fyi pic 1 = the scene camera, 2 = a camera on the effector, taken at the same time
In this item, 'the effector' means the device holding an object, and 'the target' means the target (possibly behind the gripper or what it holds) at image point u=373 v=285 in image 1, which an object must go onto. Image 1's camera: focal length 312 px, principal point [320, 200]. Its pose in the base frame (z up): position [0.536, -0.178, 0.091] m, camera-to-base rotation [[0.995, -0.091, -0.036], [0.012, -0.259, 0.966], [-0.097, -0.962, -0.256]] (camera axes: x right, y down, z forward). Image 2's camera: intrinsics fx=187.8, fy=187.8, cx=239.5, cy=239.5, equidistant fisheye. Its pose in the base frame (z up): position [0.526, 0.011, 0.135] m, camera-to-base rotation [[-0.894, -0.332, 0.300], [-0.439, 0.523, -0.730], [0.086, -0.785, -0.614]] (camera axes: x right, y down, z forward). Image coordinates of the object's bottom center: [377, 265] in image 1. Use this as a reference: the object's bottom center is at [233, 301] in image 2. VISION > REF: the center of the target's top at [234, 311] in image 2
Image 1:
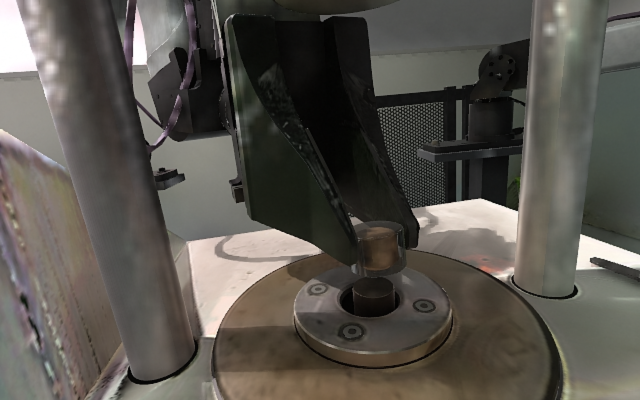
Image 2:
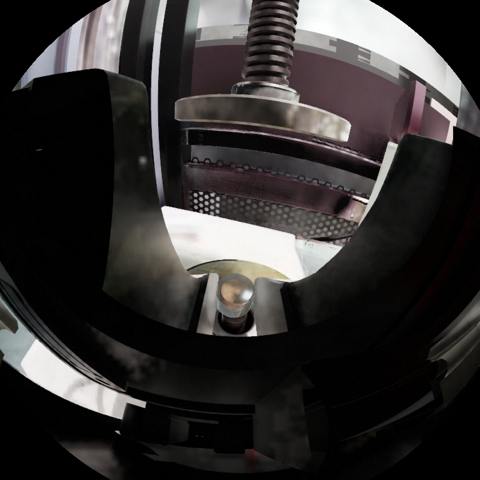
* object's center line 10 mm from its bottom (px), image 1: [375, 243]
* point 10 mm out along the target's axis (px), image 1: [371, 265]
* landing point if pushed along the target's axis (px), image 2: [232, 309]
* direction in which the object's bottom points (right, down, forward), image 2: [-0.09, 0.73, 0.68]
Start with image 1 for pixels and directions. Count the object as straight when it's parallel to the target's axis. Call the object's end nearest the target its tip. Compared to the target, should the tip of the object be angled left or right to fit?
Left.
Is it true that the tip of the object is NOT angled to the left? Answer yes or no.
yes
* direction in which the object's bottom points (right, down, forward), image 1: [0.14, 0.97, 0.18]
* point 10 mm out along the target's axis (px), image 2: [235, 304]
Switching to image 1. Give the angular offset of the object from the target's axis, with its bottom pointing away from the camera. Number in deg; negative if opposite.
-4
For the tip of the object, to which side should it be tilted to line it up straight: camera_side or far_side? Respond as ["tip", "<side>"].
["tip", "far_side"]
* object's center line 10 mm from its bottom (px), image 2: [234, 294]
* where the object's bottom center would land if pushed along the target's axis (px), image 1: [378, 286]
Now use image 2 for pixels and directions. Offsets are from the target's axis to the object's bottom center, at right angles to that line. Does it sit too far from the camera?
Yes.
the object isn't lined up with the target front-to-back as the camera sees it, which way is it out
back, away from the camera
